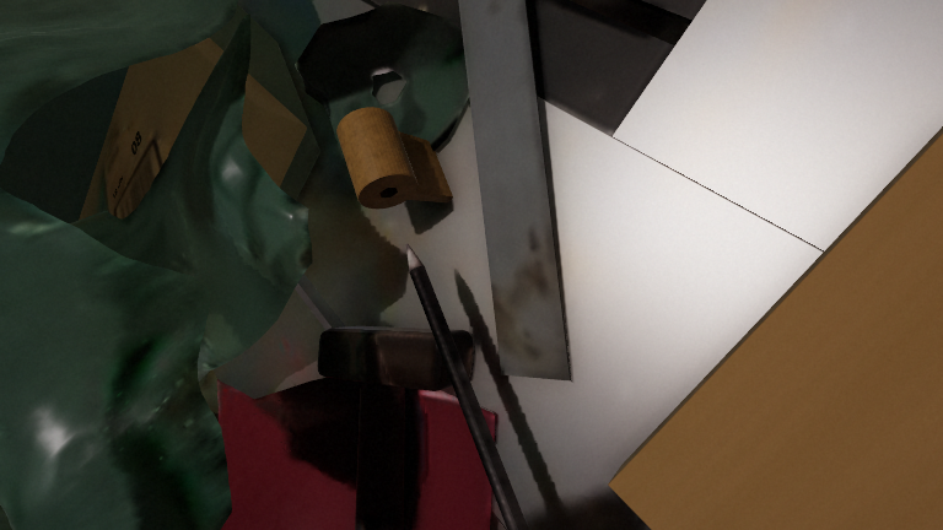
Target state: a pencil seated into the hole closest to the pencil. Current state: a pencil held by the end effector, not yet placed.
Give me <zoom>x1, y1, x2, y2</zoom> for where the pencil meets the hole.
<zoom>330, 160, 510, 340</zoom>
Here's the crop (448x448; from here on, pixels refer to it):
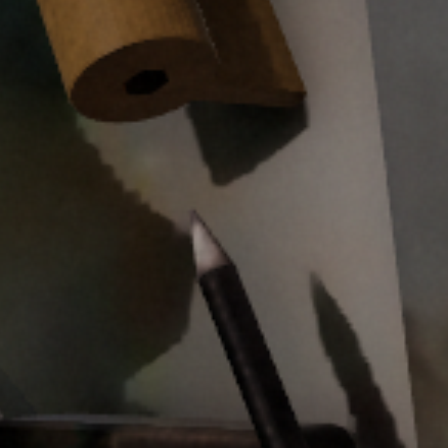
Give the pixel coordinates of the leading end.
[191, 209]
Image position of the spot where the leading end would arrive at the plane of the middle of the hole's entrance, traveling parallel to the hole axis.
[145, 78]
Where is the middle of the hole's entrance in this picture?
[145, 82]
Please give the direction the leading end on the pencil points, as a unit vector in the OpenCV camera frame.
[-0.38, -0.87, 0.31]
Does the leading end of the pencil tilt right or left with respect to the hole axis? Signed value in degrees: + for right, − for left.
-1.9
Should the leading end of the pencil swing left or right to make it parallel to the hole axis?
right
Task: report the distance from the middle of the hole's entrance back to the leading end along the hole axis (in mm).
26.4
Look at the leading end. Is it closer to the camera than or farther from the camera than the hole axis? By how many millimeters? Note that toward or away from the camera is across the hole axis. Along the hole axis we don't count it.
1.5 mm closer
